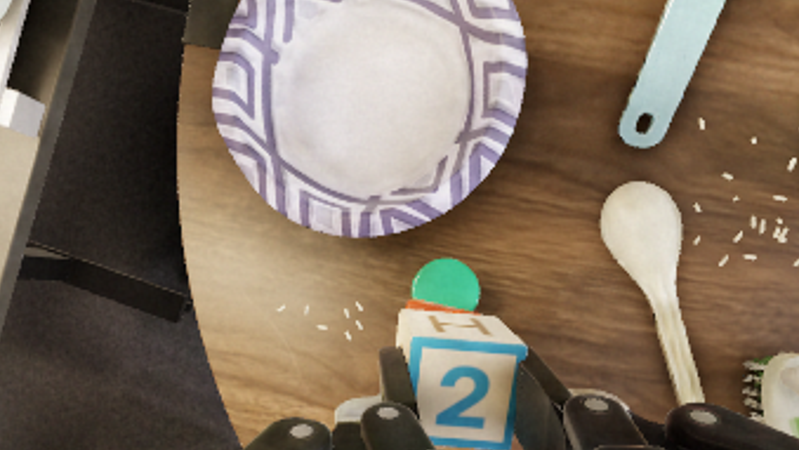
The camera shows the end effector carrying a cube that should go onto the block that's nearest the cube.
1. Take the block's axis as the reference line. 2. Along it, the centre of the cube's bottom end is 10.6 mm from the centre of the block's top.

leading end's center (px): (442, 358)
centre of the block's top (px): (441, 352)
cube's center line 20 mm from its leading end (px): (455, 381)
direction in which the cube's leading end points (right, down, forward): [0.02, -0.23, 0.97]
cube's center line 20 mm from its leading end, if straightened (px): (444, 366)
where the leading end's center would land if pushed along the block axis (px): (441, 354)
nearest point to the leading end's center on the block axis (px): (442, 356)

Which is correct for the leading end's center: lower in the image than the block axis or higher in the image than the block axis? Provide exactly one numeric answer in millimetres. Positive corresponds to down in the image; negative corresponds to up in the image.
0.6

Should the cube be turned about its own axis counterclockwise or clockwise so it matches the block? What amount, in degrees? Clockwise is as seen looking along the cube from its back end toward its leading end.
8° clockwise

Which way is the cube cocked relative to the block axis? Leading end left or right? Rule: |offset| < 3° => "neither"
left

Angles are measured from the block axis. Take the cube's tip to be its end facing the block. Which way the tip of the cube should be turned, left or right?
It should be turned to the right.

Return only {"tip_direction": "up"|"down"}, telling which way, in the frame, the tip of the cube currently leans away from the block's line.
{"tip_direction": "up"}

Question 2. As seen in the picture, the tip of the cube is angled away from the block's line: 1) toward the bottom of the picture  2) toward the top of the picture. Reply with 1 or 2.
2

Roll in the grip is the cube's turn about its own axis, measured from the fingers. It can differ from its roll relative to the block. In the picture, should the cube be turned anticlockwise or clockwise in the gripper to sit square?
anticlockwise

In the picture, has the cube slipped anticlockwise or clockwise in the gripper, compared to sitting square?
clockwise
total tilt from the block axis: 15°
